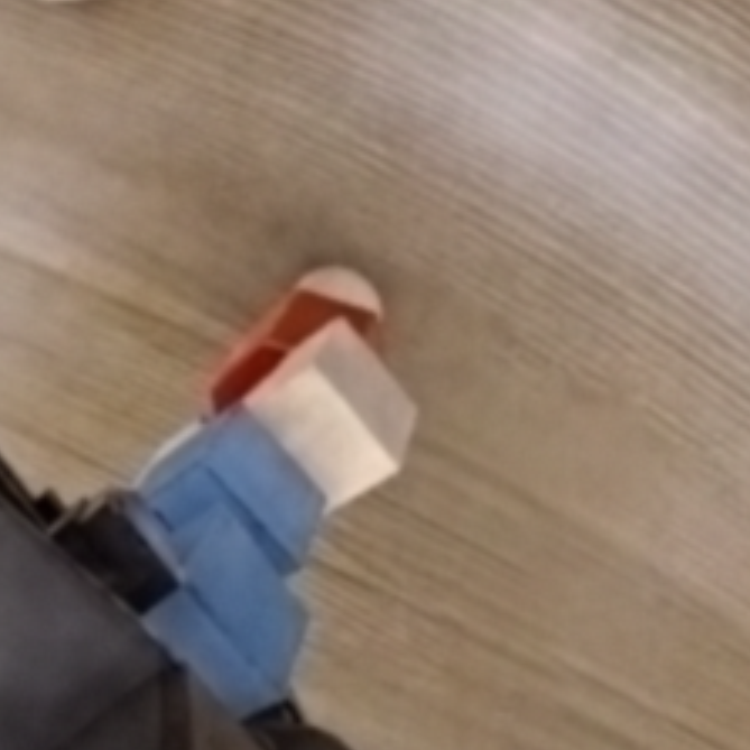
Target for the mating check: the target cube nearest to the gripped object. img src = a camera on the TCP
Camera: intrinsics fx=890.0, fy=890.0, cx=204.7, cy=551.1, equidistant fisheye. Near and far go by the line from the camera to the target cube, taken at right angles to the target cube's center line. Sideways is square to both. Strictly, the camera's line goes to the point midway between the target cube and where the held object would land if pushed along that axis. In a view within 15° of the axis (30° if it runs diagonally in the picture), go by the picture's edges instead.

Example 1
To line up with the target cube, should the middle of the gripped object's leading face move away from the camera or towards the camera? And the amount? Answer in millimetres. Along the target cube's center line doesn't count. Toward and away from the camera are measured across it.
Towards, 4 mm
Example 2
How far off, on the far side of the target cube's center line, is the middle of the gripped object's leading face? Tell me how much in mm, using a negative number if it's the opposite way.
+4
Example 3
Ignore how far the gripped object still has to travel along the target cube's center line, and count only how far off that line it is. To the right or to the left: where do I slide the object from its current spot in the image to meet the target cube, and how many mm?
To the left, 6 mm
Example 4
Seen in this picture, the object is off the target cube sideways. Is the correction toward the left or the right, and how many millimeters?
Toward the left, 6 mm
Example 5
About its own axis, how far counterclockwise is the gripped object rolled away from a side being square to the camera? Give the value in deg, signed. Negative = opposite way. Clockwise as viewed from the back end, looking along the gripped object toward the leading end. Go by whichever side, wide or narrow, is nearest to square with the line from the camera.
-26.8
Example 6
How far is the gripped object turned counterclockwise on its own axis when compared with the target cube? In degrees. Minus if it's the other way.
-2.8
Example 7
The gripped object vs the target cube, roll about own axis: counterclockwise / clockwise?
Clockwise
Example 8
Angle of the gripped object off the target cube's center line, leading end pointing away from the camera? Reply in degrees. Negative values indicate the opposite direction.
+9.8
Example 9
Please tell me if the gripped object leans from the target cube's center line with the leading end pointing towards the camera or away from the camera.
Away
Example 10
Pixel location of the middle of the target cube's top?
(200, 549)
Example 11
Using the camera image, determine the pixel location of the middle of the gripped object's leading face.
(208, 595)
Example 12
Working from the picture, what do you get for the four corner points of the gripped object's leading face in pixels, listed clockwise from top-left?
(107, 574), (224, 498), (314, 616), (195, 681)
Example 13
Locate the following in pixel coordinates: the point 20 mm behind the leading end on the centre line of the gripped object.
(179, 648)
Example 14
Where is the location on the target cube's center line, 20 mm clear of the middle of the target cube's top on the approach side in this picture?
(166, 611)
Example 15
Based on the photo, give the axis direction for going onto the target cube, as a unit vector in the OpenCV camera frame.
[0.31, -0.56, 0.77]
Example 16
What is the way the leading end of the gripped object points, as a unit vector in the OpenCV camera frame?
[0.26, -0.43, 0.86]
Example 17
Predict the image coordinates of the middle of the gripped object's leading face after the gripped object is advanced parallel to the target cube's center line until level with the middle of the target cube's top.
(218, 576)
